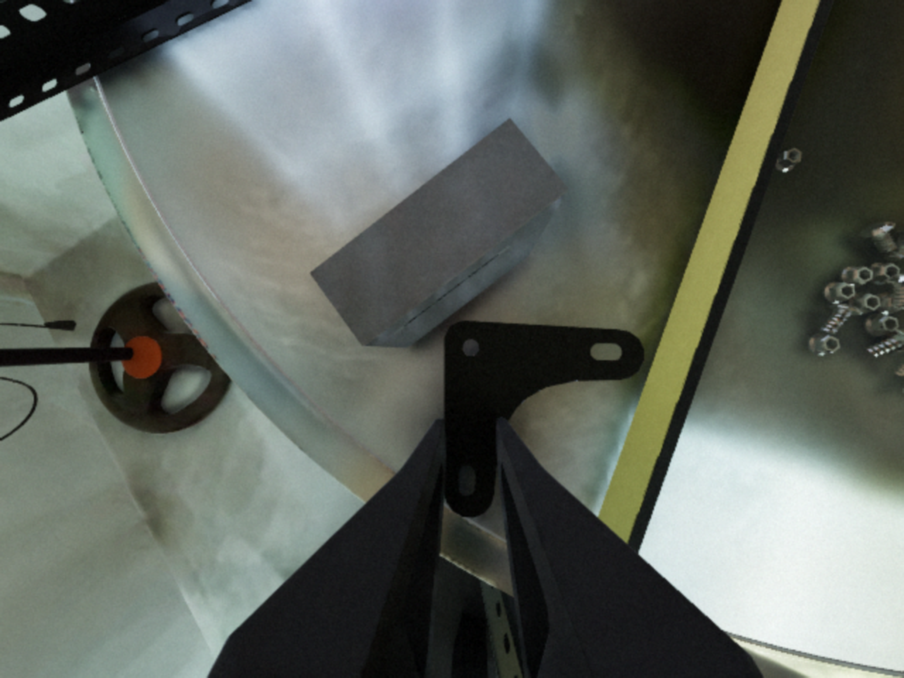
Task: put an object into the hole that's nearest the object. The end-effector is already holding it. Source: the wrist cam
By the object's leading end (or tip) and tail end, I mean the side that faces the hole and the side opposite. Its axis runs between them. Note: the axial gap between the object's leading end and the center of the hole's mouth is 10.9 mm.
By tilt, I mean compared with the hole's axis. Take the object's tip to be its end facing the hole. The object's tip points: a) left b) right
a
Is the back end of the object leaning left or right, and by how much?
Right, 6°
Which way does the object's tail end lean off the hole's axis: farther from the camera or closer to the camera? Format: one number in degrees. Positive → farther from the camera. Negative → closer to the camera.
2
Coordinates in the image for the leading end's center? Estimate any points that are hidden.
(450, 326)
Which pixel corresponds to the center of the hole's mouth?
(451, 290)
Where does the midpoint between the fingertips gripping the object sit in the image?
(470, 430)
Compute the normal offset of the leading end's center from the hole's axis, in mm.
9 mm
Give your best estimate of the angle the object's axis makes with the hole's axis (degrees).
7 deg
